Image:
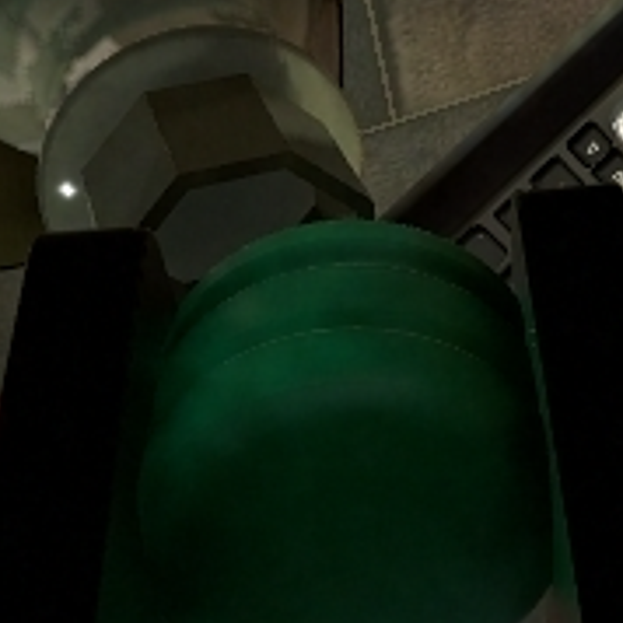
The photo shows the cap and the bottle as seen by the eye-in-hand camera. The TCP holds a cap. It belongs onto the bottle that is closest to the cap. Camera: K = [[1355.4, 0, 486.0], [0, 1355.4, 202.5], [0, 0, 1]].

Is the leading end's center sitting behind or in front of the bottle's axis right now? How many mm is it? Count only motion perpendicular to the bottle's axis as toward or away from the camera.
behind, 3.3 mm

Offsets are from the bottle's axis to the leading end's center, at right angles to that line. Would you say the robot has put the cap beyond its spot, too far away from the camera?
Yes

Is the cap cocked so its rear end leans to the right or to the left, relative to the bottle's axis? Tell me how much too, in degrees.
left, 15 degrees

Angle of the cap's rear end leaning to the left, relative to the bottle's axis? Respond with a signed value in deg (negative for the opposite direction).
+15

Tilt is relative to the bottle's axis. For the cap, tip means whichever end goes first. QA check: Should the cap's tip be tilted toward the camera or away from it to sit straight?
The tip should be tilted 6° toward the camera.

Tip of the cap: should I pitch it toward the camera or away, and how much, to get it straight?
Toward, 6°

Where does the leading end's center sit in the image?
(352, 376)

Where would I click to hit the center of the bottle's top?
(252, 277)

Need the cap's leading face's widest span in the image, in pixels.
380 px

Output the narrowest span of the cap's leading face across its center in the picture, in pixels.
302 px

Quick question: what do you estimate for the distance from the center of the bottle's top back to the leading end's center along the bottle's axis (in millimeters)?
10.9 mm

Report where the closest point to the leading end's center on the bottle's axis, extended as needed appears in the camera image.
(290, 364)

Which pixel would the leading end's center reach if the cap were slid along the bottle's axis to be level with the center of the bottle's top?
(309, 291)
